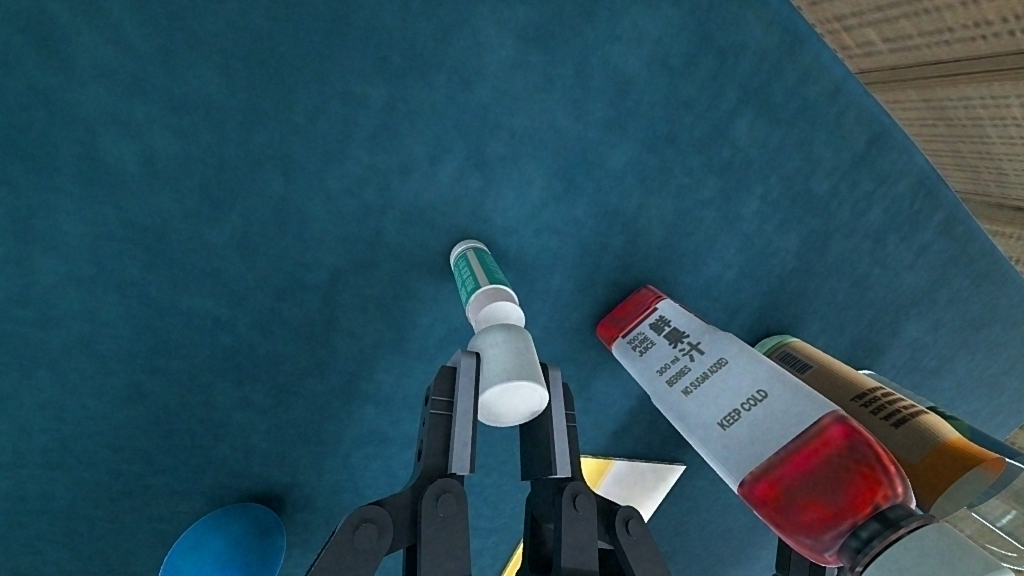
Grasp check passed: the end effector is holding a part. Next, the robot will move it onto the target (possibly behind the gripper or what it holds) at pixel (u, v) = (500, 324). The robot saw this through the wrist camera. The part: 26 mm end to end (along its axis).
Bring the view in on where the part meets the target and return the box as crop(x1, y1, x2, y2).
crop(390, 240, 560, 410)
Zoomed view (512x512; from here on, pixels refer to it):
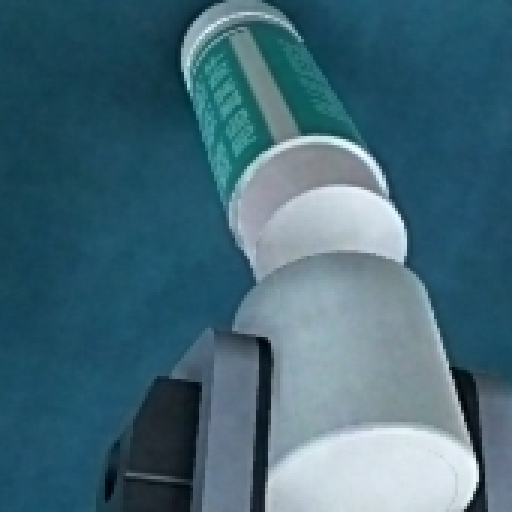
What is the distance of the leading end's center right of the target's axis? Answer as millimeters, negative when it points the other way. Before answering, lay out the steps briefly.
Leading end at (332,321), target at (331,255)
Gap along the axis ≈ 14.3 mm
Pushed straight on, it lands at (308,264)
Its miss has a component of 24.5 px left
Scale that way ≈ 7.22 px/mm
Offset = 24.5 / 7.22 = 3.4 mm
=> -3.4
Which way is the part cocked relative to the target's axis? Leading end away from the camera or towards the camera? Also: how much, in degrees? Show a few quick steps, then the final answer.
Leading end at (332,321)
20 mm back along its center line: (357,454)
If it were straight, that would be at (373,422)
The difference has a component of 26.9 px away from the camera
At about 6.81 px/mm, that's 26.9 / 6.81 = 4.0 mm
Its rear end leans asin(4.0 / 20) = 12° that way, so its leading end points towards the camera
=> Towards, 12°
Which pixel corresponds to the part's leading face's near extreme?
(300,257)
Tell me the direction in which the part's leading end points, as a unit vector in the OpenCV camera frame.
[-0.17, -0.62, 0.77]
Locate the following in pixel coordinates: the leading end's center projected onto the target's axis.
(357,311)
